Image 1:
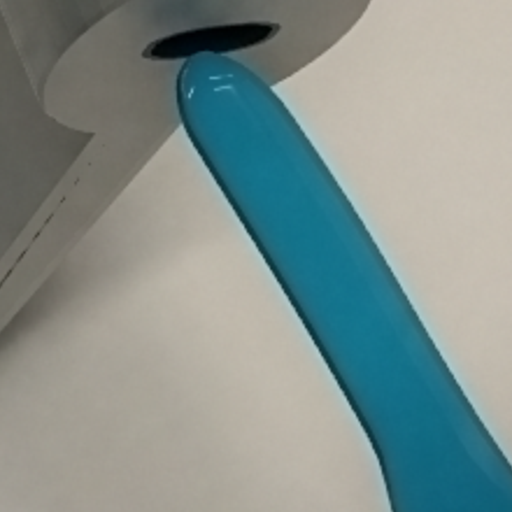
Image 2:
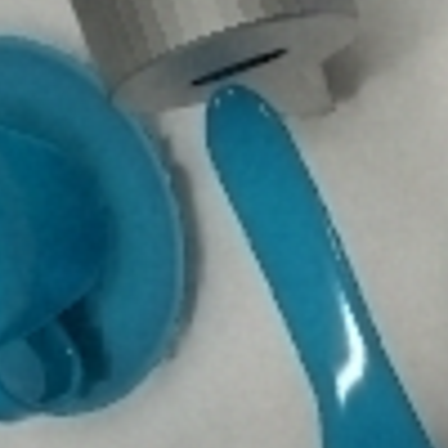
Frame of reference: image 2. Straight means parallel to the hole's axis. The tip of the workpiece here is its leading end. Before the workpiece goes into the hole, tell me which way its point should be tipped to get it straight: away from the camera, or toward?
Toward
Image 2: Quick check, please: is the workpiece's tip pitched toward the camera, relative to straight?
No
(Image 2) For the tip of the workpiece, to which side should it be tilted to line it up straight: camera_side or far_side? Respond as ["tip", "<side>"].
["tip", "camera_side"]
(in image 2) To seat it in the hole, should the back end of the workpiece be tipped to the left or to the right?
left
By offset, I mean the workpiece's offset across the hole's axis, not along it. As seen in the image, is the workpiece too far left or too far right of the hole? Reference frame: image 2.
Too far left
